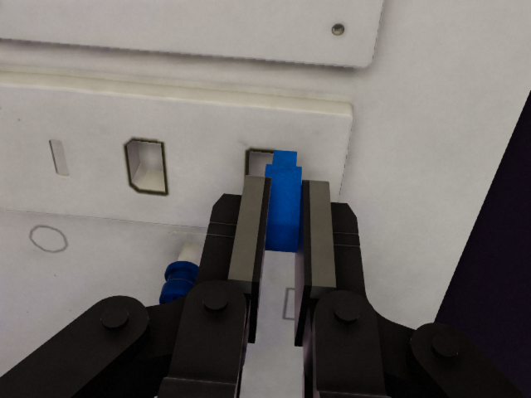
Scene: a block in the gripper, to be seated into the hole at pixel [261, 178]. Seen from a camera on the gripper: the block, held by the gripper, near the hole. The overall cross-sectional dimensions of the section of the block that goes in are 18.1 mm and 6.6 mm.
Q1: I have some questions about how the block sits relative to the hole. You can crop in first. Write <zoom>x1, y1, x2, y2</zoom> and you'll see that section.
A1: <zoom>180, 0, 460, 280</zoom>
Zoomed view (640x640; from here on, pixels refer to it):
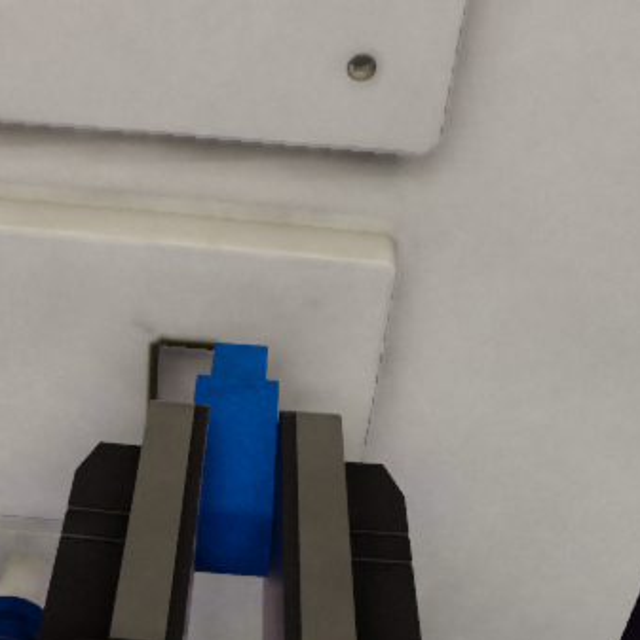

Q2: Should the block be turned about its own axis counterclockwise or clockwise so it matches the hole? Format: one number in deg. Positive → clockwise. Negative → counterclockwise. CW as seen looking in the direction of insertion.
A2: +3

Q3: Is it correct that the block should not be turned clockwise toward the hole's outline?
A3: No

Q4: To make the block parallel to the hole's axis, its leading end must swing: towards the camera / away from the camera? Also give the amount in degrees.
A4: 0°

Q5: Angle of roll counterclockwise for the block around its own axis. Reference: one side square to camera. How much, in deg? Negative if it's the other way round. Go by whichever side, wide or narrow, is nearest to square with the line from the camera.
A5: +2

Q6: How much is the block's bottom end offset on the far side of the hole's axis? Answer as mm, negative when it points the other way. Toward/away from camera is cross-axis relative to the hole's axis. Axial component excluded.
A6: -12.0

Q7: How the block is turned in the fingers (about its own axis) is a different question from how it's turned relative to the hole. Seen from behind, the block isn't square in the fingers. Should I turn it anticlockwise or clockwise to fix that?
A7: clockwise
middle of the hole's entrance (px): (186, 407)
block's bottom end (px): (239, 401)
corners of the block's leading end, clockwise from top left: (214, 341), (268, 344), (262, 457), (212, 454)
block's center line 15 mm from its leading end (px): (233, 480)
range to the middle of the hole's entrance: 17.5 cm
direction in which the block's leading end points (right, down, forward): [0.07, -0.64, 0.76]
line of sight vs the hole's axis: 38°
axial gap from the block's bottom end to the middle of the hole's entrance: 12.8 mm
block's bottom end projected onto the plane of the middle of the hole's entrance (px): (243, 342)
